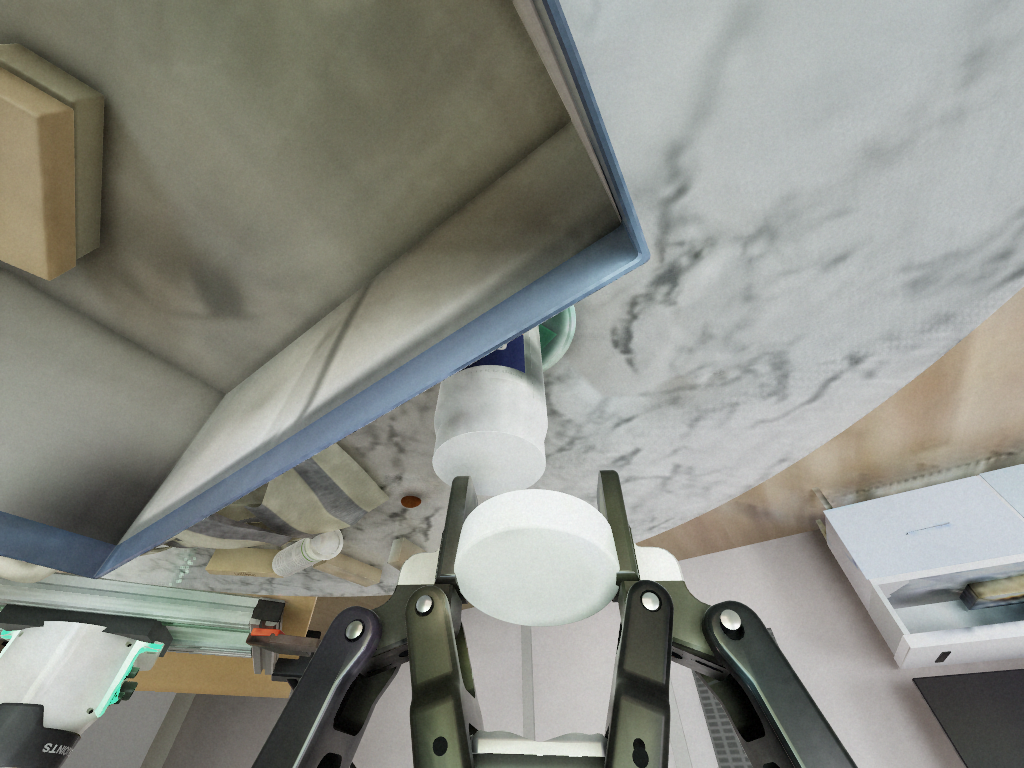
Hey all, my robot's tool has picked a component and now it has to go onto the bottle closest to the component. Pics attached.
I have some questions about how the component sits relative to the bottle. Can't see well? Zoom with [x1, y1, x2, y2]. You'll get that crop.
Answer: [330, 300, 680, 650]
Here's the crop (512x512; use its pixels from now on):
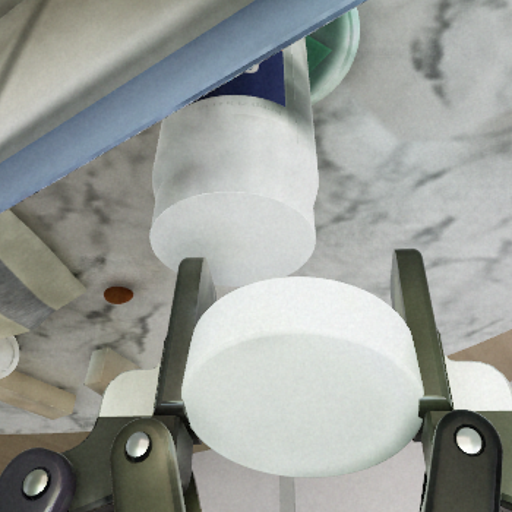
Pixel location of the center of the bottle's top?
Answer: (233,244)
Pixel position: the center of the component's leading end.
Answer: (301,356)
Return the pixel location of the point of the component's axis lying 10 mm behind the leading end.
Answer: (301,398)
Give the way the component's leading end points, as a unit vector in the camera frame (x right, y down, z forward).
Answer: [0.06, -0.50, 0.86]
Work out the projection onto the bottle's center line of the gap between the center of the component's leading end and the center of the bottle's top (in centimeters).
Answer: 3.05 cm
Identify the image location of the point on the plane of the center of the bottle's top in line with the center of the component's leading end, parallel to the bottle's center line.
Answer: (295,241)
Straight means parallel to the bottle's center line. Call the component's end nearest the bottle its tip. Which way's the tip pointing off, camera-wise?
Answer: Away from the camera.
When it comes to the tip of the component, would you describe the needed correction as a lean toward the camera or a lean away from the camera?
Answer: Toward
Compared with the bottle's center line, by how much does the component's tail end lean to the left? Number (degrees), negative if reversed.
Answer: 4
